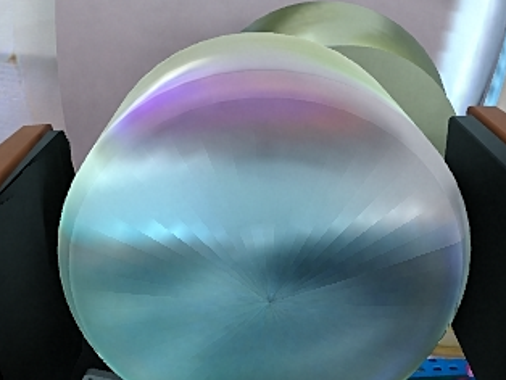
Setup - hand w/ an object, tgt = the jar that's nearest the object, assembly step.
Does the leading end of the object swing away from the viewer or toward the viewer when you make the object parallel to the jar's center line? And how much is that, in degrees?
away, 8.9°
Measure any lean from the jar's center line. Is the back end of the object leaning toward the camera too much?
No
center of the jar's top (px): (353, 162)
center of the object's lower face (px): (260, 203)
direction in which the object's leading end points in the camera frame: [-0.02, -0.40, 0.92]
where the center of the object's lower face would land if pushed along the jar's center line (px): (260, 184)
